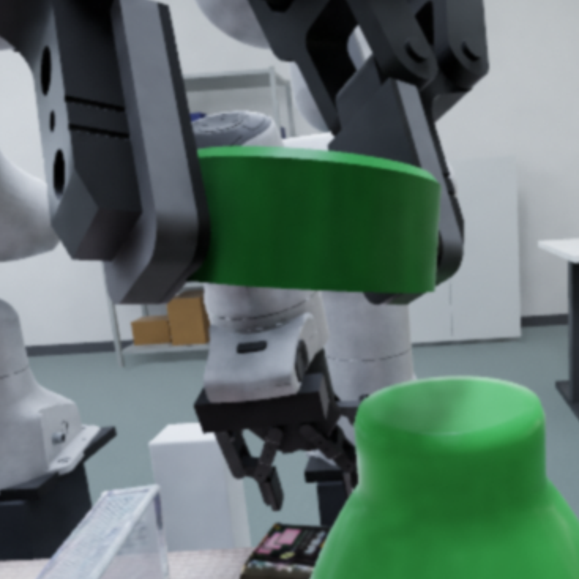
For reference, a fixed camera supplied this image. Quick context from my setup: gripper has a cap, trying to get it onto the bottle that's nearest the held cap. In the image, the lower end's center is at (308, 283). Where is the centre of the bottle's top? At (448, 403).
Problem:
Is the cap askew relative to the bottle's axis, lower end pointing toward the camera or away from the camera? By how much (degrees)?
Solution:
Toward, 6°
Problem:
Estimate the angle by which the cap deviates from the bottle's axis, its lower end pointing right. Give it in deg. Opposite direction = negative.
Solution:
-7
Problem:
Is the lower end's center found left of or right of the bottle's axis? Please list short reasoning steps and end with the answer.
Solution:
Lower end at (308, 283), bottle at (448, 403)
Gap along the axis ≈ 24.3 mm
Pushed straight on, it lands at (322, 428)
Its miss has a component of 126.9 px left
Scale that way ≈ 5.81 px/mm
Offset = 126.9 / 5.81 = 21.8 mm
So: Left
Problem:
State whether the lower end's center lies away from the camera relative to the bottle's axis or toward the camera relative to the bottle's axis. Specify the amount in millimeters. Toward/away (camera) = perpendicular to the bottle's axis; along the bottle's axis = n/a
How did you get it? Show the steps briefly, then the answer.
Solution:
Lower end at (308, 283), bottle at (448, 403)
Gap along the axis ≈ 24.3 mm
Pushed straight on, it lands at (322, 428)
Its miss has a component of 14.7 px toward the camera
Scale that way ≈ 2.06 px/mm
Offset = 14.7 / 2.06 = 7.1 mm
So: Toward, 7.1 mm
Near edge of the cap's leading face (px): (292, 289)
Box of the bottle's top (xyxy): [355, 375, 540, 439]
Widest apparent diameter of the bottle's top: 186 px
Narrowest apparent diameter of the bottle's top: 64 px
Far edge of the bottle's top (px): (438, 376)
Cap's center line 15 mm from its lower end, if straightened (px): (298, 185)
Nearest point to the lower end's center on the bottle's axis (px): (440, 268)
